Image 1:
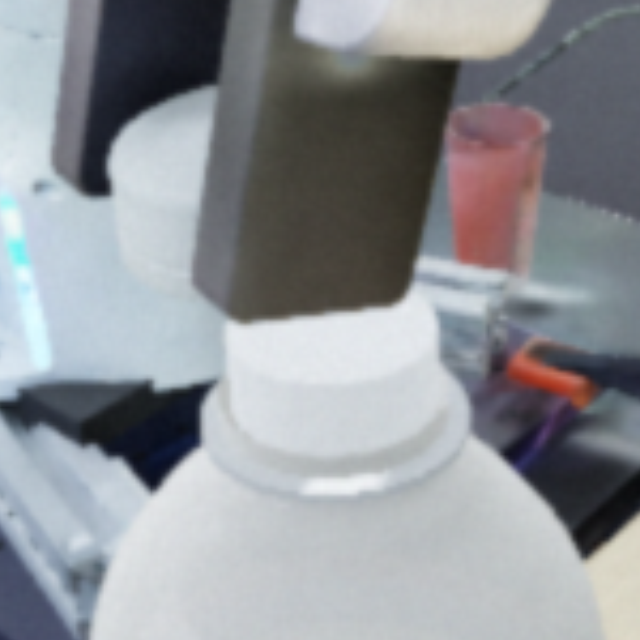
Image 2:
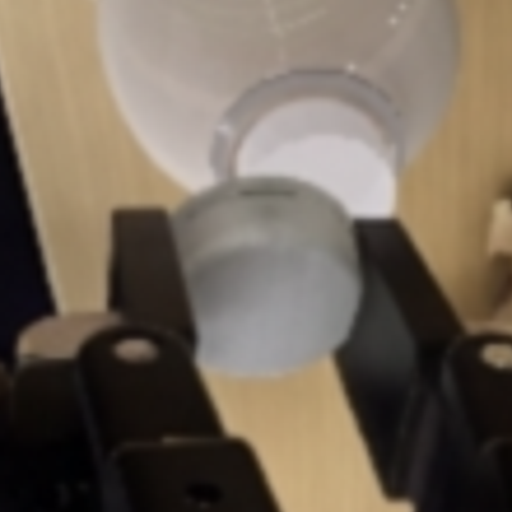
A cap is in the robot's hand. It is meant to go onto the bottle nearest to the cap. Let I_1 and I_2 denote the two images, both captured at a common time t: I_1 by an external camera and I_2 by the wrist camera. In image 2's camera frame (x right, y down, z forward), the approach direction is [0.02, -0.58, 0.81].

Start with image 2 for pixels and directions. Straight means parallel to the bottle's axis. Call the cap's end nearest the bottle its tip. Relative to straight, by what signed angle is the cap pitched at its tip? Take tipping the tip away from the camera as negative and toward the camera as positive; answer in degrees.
+5°
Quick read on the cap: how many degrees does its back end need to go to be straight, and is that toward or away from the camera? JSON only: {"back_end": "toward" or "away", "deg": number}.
{"back_end": "toward", "deg": 5}
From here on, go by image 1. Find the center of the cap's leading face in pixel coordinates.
(252, 230)
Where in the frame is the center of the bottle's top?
(330, 325)
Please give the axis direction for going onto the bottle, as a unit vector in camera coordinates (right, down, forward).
[0.06, 0.87, 0.49]
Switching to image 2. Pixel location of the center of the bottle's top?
(318, 201)
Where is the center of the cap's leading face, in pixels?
(255, 252)
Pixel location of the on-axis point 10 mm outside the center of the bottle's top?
(328, 245)
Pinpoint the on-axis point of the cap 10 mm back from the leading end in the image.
(262, 305)
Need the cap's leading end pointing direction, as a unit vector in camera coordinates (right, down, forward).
[-0.01, -0.66, 0.75]
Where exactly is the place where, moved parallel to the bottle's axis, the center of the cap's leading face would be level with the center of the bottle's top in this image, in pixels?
(250, 215)
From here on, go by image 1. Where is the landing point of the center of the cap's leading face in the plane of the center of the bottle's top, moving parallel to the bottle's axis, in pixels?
(257, 298)
